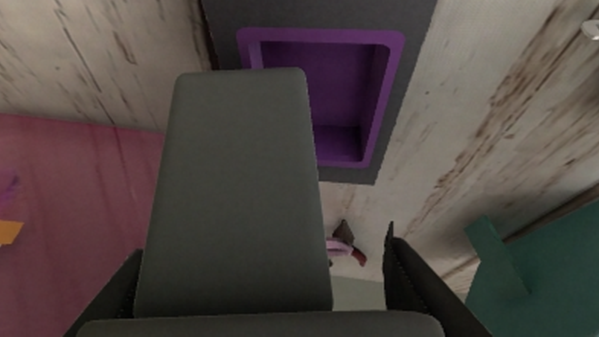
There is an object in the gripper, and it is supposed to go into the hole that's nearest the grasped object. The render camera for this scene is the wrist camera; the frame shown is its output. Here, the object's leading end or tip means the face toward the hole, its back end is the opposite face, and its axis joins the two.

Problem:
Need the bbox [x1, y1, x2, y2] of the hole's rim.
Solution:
[246, 40, 392, 162]

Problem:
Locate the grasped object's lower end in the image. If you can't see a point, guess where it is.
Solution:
(249, 127)

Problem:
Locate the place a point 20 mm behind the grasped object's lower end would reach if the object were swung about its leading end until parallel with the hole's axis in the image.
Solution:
(240, 191)

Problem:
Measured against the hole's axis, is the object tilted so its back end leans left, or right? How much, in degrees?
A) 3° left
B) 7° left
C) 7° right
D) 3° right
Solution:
C

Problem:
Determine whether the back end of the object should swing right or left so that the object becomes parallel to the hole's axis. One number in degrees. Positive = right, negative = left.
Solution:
-7

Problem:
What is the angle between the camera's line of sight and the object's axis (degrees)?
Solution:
63

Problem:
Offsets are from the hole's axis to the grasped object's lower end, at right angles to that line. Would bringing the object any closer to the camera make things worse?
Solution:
No

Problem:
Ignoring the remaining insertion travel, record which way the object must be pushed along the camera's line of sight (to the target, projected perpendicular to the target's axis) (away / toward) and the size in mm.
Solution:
Toward, 1.9 mm

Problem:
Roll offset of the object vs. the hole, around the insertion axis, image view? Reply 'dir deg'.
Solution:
cw 2

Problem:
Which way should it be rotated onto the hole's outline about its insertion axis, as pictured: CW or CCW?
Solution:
CCW

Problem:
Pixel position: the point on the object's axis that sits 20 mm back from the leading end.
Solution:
(249, 191)

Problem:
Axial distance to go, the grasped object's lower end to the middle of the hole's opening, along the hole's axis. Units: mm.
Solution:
6.7 mm

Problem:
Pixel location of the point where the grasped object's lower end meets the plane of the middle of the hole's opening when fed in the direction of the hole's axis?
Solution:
(252, 109)

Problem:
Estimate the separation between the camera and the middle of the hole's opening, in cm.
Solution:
12.9 cm

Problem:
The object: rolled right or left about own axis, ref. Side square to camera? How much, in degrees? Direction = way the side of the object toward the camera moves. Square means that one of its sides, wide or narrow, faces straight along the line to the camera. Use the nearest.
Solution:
5° left

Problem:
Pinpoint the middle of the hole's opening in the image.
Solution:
(315, 113)

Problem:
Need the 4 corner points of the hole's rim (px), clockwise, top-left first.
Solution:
(246, 40), (392, 44), (362, 162), (267, 156)
